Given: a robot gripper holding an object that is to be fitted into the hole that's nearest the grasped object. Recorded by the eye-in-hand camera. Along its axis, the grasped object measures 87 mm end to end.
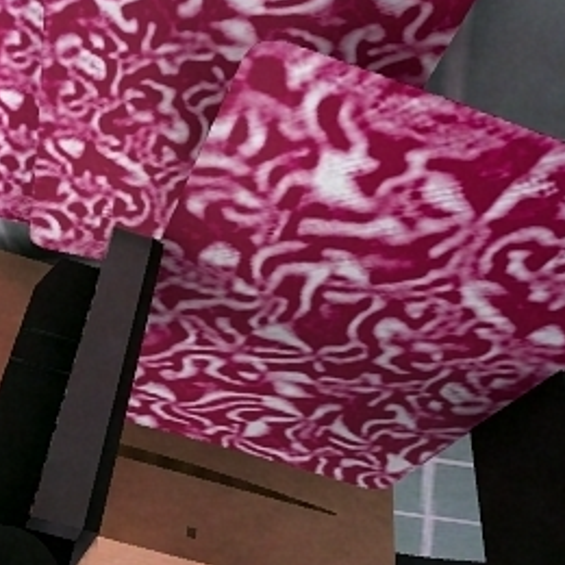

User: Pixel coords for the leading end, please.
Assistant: [236, 450]

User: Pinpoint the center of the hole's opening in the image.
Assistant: [200, 472]

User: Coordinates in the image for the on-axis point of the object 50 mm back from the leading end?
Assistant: [360, 315]

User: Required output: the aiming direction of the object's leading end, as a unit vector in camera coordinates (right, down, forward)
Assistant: [-0.29, 0.62, 0.73]

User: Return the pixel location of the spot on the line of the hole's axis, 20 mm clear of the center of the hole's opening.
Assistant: [233, 435]

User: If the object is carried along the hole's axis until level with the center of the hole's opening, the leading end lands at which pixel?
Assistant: [207, 481]

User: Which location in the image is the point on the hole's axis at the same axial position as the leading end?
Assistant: [228, 441]

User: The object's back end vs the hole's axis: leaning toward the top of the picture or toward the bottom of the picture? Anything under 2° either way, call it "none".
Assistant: none

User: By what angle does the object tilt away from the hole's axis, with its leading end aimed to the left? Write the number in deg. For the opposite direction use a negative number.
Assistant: 0

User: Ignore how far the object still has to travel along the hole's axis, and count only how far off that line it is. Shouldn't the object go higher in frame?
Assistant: Yes

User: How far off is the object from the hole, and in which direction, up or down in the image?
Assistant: 2 mm down

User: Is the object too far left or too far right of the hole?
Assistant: right

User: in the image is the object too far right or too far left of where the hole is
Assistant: too far right

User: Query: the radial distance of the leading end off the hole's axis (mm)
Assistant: 2 mm
